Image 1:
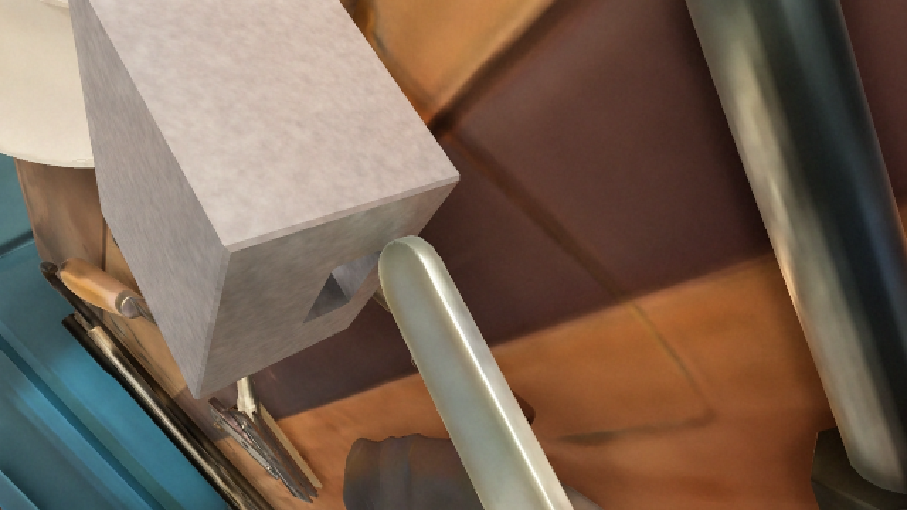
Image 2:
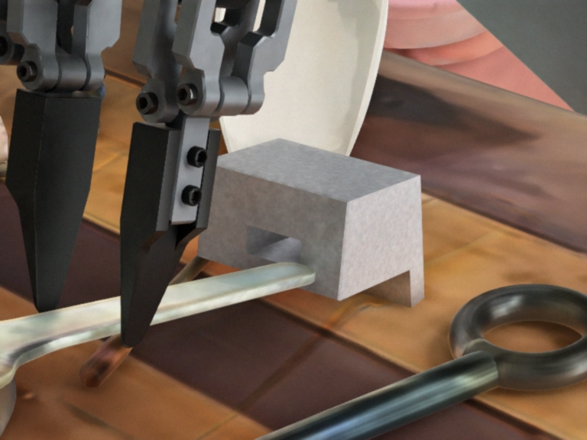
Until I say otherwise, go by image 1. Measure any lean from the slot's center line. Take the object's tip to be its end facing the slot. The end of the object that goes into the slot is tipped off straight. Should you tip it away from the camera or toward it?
away

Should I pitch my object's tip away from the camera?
Yes.

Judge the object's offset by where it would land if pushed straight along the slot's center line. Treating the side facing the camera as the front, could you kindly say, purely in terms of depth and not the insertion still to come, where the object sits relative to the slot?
In front of it

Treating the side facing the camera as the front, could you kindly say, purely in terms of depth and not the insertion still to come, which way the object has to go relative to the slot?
Toward the back

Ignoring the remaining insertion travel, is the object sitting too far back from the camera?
No.

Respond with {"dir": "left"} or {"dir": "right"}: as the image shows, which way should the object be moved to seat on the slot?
{"dir": "left"}

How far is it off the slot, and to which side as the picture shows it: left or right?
10.2 mm to the right

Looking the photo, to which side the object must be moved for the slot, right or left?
Left

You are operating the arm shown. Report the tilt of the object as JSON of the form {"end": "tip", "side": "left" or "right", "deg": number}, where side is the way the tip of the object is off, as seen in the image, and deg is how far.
{"end": "tip", "side": "right", "deg": 6}
